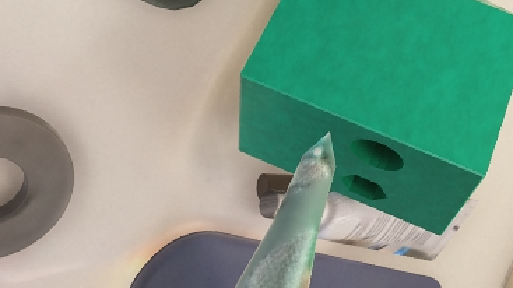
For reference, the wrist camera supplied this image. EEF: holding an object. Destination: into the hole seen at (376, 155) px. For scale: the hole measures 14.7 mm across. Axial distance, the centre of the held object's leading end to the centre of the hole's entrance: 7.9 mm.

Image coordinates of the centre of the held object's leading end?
[329, 131]
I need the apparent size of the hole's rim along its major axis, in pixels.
57 px
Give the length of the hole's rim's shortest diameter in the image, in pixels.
24 px
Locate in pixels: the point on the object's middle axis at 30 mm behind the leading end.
[290, 242]
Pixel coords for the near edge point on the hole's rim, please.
[382, 143]
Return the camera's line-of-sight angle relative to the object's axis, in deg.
54°
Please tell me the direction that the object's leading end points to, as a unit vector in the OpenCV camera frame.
[0.26, -0.69, 0.68]
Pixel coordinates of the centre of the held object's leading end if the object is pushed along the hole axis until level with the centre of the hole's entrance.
[342, 104]
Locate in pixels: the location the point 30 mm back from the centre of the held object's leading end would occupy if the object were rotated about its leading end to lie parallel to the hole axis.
[277, 248]
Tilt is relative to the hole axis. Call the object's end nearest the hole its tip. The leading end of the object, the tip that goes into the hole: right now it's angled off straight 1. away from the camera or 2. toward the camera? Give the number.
1
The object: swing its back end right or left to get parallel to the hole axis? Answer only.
left
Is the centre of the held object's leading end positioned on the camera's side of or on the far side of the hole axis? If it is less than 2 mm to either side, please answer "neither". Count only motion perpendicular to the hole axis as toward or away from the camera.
camera's side
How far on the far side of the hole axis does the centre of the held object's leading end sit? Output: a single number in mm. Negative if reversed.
-18.7
